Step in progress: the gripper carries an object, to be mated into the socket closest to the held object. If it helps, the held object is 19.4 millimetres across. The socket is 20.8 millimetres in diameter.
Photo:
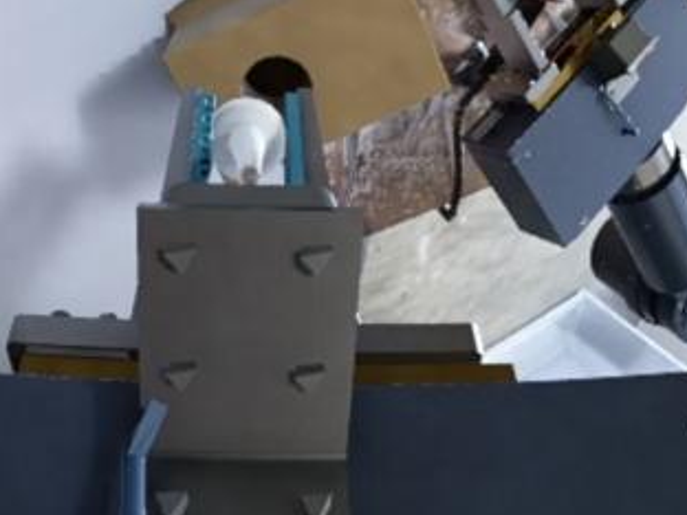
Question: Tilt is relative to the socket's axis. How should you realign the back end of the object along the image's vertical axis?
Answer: Tilt it down
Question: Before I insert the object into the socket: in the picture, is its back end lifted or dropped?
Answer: Lifted
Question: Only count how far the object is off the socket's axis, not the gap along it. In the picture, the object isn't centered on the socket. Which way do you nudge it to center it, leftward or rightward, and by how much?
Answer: Rightward, 8.6 mm
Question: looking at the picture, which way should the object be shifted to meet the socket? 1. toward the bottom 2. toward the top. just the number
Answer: 2
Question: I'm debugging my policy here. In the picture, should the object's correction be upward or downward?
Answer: Upward
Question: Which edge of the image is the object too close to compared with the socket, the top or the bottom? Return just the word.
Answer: bottom
